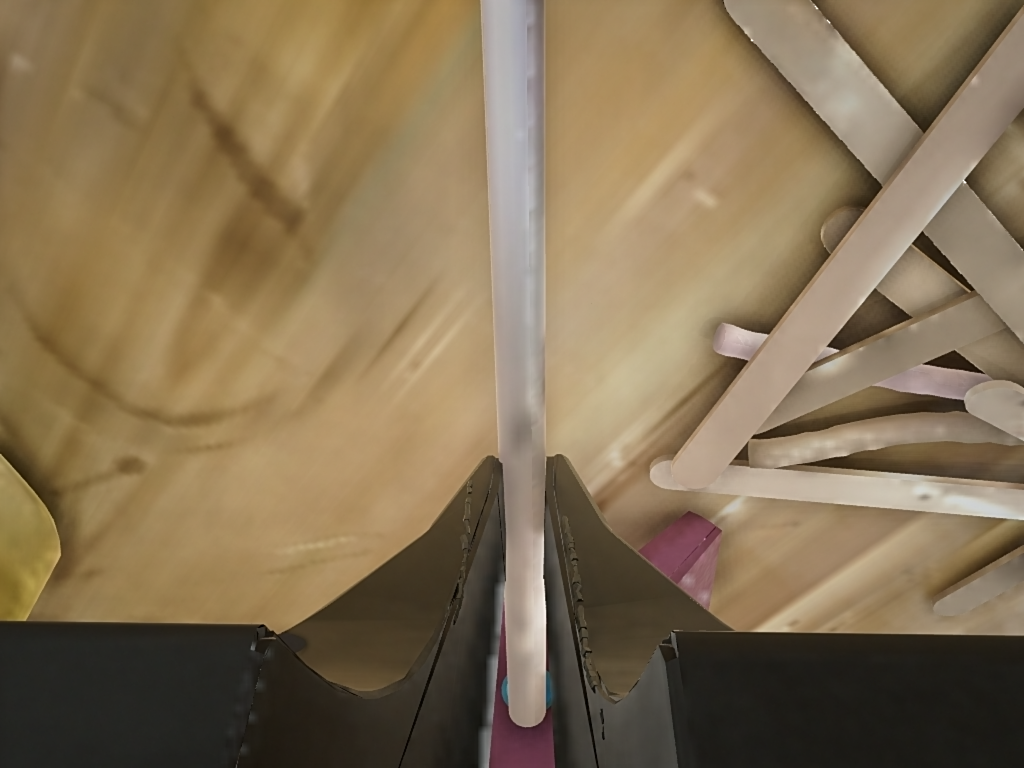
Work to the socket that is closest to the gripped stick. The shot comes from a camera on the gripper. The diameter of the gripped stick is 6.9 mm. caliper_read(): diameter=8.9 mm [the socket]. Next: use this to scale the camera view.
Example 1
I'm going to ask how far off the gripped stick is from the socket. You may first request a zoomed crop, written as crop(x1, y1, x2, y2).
crop(410, 528, 650, 768)
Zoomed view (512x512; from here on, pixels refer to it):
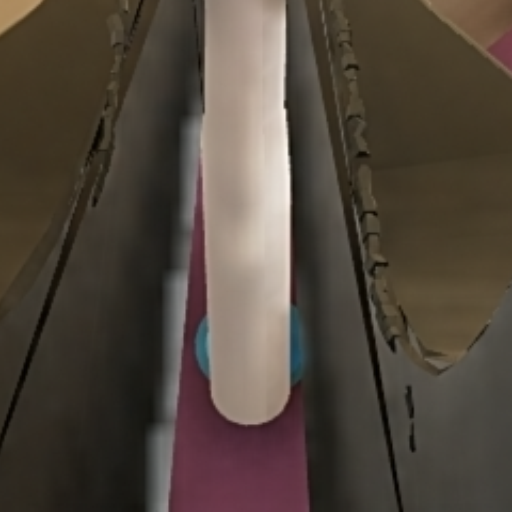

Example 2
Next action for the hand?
Swing the gripped stick's back end 3° nearer to the camera, pivoting on its leading end. Move the gripped stick 6.2 mm further from the camera. Then slide it straight in.
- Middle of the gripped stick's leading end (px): [250, 392]
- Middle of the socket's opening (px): [254, 344]
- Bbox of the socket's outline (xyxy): [205, 301, 303, 388]
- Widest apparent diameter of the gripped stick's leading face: 79 px
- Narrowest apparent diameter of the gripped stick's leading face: 69 px
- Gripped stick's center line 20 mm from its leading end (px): [247, 248]
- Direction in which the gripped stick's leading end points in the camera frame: [0.02, 0.80, 0.60]
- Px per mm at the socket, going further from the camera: 9.7
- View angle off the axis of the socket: 32°
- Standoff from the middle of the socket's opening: 2.3 mm
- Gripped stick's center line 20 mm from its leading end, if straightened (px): [245, 259]
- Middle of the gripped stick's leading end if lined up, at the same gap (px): [254, 330]
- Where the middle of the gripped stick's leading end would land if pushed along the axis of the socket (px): [250, 405]
